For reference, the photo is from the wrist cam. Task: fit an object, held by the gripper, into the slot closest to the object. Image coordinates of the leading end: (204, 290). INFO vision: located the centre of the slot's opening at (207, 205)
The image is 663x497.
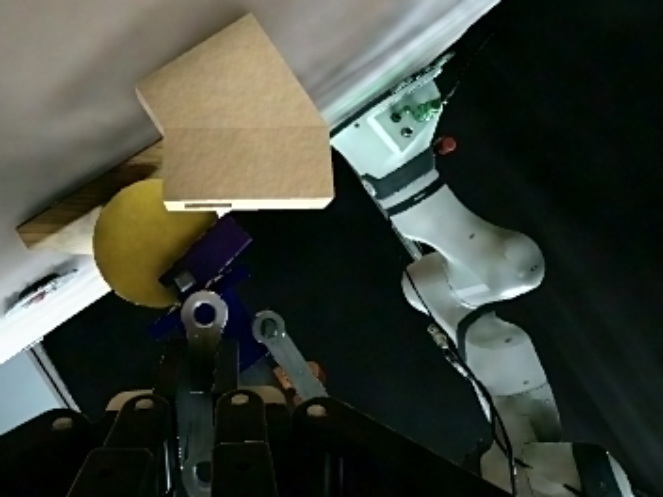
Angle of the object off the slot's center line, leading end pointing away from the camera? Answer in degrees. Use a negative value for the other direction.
-2
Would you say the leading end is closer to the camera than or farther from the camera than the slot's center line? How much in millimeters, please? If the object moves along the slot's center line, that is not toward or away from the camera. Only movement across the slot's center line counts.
Can't tell exactly from this view: somewhere between 2.0 mm closer and 10.0 mm farther. I'd look again from closer, or from another side.
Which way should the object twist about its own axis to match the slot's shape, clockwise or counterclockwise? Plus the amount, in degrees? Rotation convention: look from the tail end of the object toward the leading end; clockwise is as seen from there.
4 degrees clockwise
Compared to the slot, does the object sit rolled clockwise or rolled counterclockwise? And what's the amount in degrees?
4 degrees counterclockwise
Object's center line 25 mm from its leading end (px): (205, 364)
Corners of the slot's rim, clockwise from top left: (183, 203), (231, 202), (231, 207), (184, 208)
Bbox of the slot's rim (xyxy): [183, 202, 231, 208]
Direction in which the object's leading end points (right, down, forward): [-0.03, -0.98, 0.20]
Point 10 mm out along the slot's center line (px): (208, 232)
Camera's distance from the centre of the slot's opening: 17.3 cm
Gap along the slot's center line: 30.3 mm
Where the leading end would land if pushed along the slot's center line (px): (203, 208)
